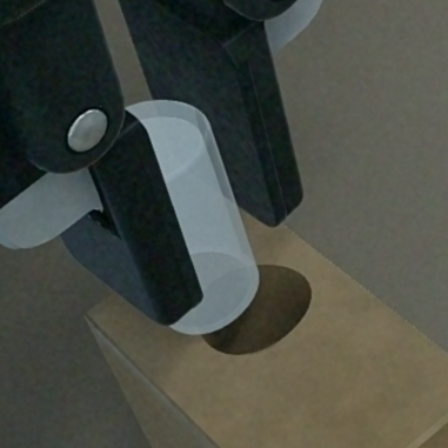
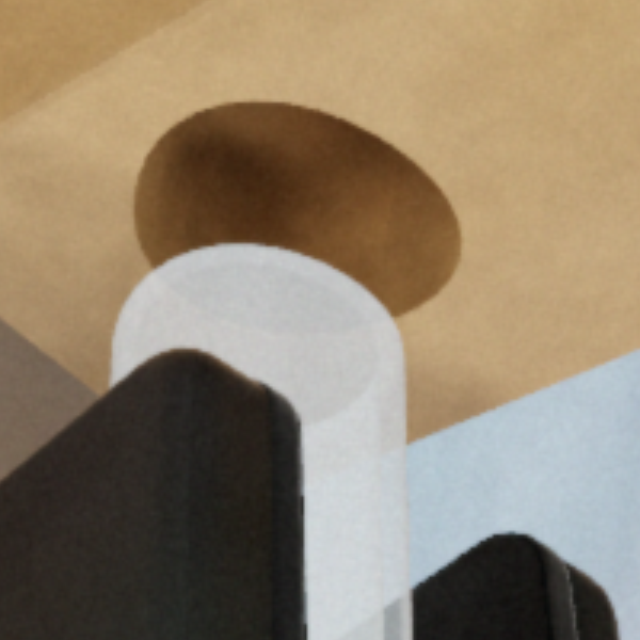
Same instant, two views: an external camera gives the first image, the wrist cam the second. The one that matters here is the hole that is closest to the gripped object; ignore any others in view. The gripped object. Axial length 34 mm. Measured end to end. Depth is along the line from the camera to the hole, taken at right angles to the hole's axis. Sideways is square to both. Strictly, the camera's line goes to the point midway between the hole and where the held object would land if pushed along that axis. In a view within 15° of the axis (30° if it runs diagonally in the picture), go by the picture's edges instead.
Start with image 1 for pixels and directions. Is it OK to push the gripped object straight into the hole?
No. Swing the gripped object's back end 10° further from the camera, pivoting on its leading end. Shift the gripped object 5 mm to the right and 4 mm nearer to the camera. Then slide it straight in.
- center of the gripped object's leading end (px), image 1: (204, 288)
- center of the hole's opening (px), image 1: (252, 306)
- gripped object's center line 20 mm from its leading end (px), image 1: (176, 206)
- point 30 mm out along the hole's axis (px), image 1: (196, 159)
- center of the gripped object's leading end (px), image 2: (253, 352)
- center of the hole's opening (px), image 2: (291, 226)
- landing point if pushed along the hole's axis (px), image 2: (263, 303)
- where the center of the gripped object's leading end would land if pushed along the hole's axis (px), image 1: (211, 303)
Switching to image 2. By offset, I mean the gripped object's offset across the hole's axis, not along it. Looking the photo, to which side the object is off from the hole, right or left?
Left
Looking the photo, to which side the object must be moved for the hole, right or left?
Right
